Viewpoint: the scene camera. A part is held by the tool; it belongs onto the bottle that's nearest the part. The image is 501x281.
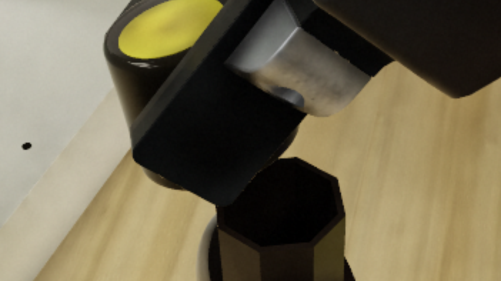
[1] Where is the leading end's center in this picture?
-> (219,137)

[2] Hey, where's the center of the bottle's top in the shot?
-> (279,202)

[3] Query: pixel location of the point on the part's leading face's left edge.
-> (140,157)

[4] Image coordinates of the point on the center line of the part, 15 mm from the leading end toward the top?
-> (195,72)

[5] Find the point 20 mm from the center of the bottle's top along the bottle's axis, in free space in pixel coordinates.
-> (276,126)

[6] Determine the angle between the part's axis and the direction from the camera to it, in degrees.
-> 56.5°

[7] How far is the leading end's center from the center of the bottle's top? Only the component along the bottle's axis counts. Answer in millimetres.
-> 12.2 mm

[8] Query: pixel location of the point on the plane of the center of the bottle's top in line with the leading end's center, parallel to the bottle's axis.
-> (223,182)

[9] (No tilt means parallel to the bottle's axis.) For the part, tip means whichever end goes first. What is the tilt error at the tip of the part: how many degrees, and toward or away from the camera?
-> 7.5° toward the camera

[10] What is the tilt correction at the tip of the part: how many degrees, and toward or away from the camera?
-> 7.5° away from the camera

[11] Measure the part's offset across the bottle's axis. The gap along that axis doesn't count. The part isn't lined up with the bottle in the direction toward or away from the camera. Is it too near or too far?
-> Too far

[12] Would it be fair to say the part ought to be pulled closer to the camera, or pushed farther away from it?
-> pulled

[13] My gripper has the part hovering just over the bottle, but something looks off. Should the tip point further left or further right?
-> Further left.

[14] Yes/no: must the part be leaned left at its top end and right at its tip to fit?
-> no
